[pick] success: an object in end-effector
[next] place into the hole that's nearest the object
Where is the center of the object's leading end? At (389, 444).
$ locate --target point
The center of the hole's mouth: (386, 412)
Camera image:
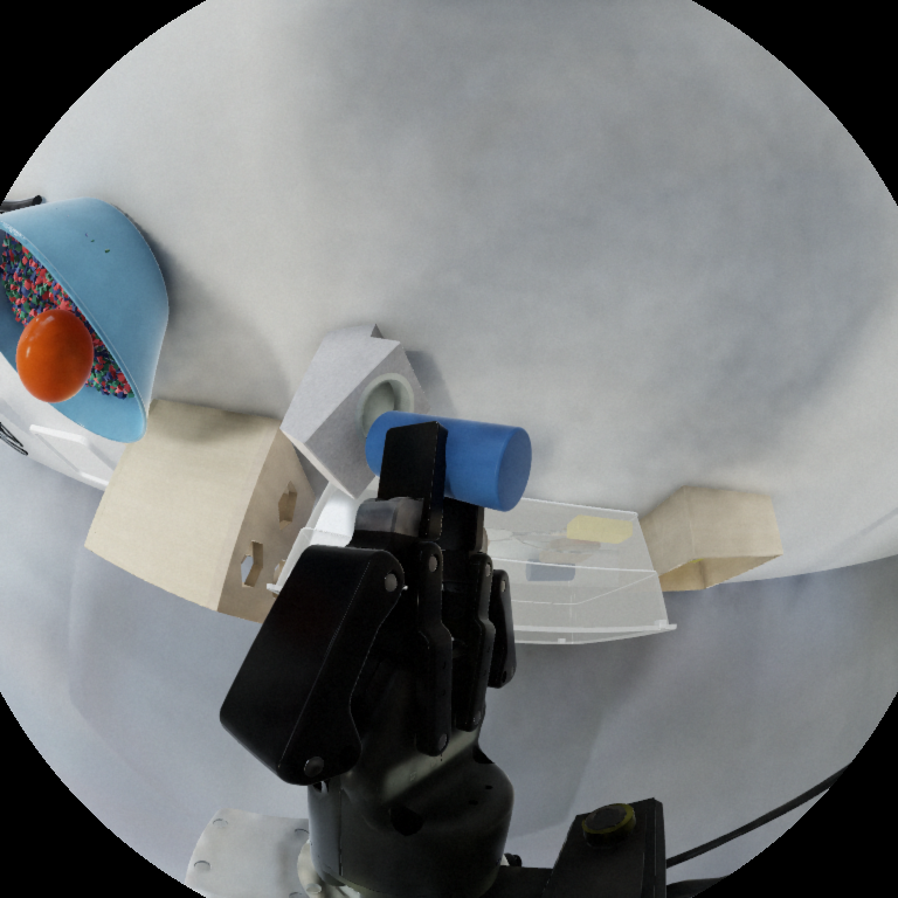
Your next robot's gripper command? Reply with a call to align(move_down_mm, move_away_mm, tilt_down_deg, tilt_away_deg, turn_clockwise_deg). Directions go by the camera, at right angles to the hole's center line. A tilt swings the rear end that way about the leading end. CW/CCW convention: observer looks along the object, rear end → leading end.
align(-12.3, 0.7, 9, 1, 0)
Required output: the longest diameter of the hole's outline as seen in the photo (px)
67
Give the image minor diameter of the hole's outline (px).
47
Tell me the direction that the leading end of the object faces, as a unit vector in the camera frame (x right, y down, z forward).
[-0.82, -0.15, 0.55]
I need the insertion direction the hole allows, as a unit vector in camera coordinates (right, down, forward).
[-0.78, -0.31, 0.54]
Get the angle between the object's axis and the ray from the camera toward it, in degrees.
47.0
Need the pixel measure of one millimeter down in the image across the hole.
2.3
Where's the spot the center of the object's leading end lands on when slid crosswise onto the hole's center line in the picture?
(401, 417)
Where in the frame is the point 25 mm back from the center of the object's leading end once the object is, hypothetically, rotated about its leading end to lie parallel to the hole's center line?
(434, 464)
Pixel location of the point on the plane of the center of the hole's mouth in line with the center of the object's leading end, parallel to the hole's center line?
(374, 437)
